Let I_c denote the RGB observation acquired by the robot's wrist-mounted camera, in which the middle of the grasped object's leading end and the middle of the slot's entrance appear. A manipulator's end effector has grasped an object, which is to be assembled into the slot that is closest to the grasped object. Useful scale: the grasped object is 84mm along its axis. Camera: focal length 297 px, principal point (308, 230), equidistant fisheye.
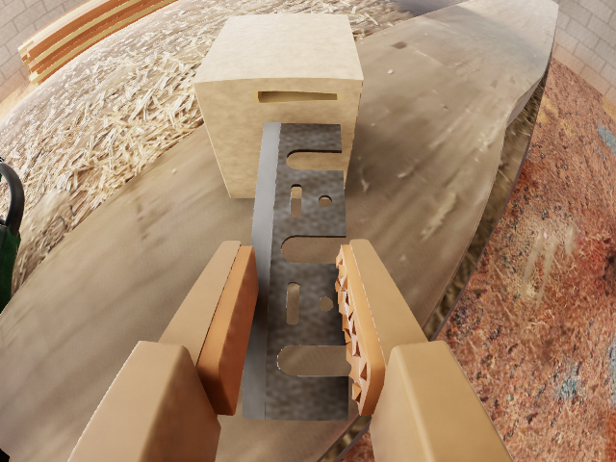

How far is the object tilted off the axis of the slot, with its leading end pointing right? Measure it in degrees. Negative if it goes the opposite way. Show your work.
Leading end at (301, 124)
50 mm back along its center line: (297, 280)
If it were straight, that would be at (296, 274)
The difference has a component of 1.5 px right
At about 4.21 px/mm, that's 1.5 / 4.21 = 0.4 mm
Its tail end leans asin(0.4 / 50) = 0° that way
=> 0
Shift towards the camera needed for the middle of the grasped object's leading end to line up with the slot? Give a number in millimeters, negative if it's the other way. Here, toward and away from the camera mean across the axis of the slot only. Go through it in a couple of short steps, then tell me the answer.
Leading end at (301, 124), slot at (297, 96)
Gap along the axis ≈ 10.0 mm
Pushed straight in, it lands at (302, 106)
Its miss has a component of 9.4 px farther from the camera
Scale that way ≈ 2.29 px/mm
Offset = 9.4 / 2.29 = 4.1 mm
=> 4.1
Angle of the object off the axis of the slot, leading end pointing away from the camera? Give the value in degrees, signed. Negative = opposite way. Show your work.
If it were straight, the object would be seen about 41° from end-on
It's seen about 47° from end-on
Its tail end leans 47 - 41 = 6° farther from the camera, so its leading end points closer to the camera
=> -6
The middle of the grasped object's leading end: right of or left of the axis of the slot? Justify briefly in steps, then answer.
Leading end at (301, 124), slot at (297, 96)
Gap along the axis ≈ 10.0 mm
Pushed straight in, it lands at (302, 106)
Its miss has a component of 5.6 px right
Scale that way ≈ 2.95 px/mm
Offset = 5.6 / 2.95 = 1.9 mm
=> right
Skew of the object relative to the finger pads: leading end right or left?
right
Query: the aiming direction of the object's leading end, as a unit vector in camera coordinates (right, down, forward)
[0.01, -0.92, 0.38]
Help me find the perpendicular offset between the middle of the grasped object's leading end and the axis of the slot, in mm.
4.5 mm
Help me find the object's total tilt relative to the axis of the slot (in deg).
6°
